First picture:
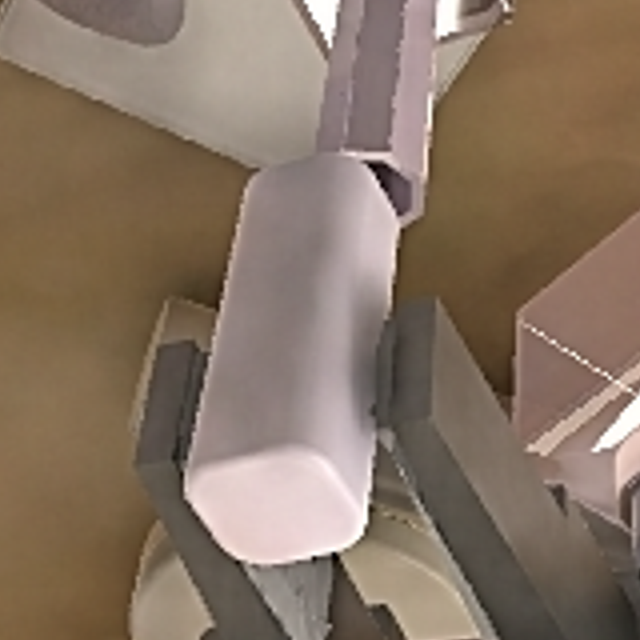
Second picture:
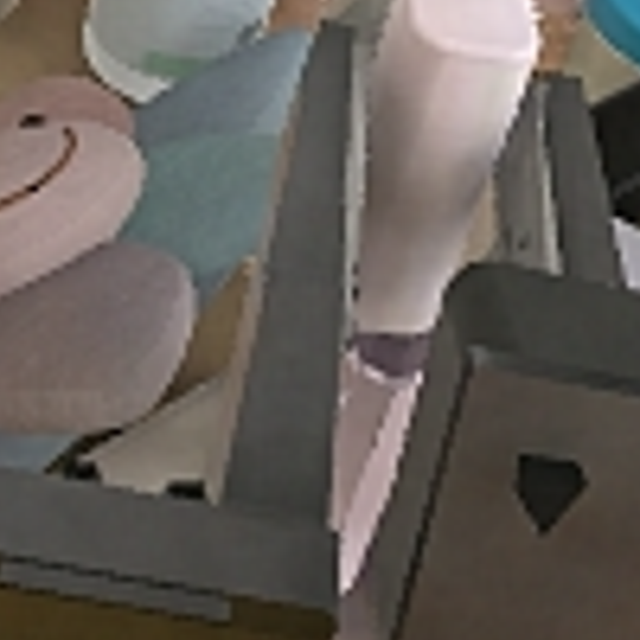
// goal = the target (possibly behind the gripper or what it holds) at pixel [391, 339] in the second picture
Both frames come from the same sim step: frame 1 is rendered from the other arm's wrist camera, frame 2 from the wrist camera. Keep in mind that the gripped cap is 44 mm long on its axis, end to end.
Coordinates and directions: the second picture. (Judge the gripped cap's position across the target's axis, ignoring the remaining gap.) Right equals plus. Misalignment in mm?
-4.7 mm
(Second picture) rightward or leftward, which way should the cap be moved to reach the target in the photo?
rightward
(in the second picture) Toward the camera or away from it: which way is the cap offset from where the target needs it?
Away
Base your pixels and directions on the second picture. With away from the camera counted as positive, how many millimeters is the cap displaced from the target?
2.5 mm
